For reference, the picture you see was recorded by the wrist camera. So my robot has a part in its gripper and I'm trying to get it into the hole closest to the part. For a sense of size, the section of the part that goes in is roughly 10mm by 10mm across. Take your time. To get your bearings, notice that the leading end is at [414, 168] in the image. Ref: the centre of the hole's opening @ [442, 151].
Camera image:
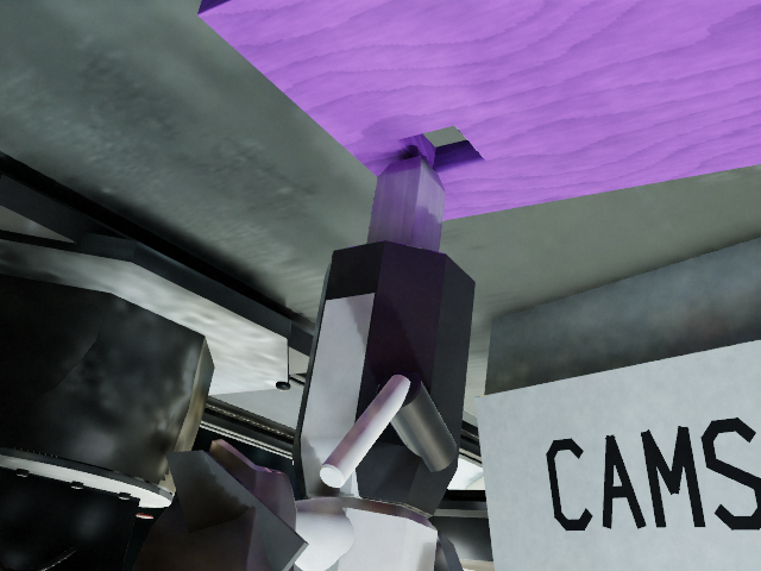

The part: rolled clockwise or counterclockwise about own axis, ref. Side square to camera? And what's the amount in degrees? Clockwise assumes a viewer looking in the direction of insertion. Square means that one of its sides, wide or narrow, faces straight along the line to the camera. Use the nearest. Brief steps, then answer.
Across its leading end, its midline runs from [396, 172] to [432, 164]
Square to the camera, that would run from [393, 165] to [434, 171]
So it's rolled about 36° counterclockwise
Answer: 36 deg counterclockwise
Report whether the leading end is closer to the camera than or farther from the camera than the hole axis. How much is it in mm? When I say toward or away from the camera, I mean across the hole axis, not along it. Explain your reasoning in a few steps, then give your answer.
Leading end at [414, 168], hole at [442, 151]
Gap along the axis ≈ 2.5 mm
Pushed straight in, it lands at [415, 157]
Its miss has a component of 10.3 px farther from the camera
Scale that way ≈ 2.82 px/mm
Offset = 10.3 / 2.82 = 3.7 mm
Answer: 3.7 mm farther
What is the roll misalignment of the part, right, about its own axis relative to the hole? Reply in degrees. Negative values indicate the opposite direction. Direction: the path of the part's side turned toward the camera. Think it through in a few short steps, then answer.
Across its leading end, its midline runs from [396, 172] to [432, 164]
Matched to the hole, that would run from [396, 173] to [432, 163]
So it's rolled about 1° right
Answer: 1
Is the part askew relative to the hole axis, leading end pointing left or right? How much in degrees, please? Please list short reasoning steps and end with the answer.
Leading end at [414, 168]
50 mm back along its center line: [379, 414]
If it were straight, that would be at [374, 416]
The difference has a component of 4.1 px right
At about 5.88 px/mm, that's 4.1 / 5.88 = 0.7 mm
Its back end leans asin(0.7 / 50) = 1° that way, so its leading end points left
Answer: 1 deg left
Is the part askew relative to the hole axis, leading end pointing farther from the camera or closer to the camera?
Farther
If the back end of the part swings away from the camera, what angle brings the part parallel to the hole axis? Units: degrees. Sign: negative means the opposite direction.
2
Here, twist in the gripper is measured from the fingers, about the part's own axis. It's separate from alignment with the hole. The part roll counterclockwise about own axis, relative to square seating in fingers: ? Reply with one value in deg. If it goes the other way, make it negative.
-1
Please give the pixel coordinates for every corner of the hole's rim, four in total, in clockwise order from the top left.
[400, 141], [454, 127], [483, 160], [431, 172]
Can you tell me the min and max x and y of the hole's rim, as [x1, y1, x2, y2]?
[400, 127, 483, 172]
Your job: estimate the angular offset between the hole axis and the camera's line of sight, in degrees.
57
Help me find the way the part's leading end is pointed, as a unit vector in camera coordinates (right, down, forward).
[0.14, -0.89, 0.43]
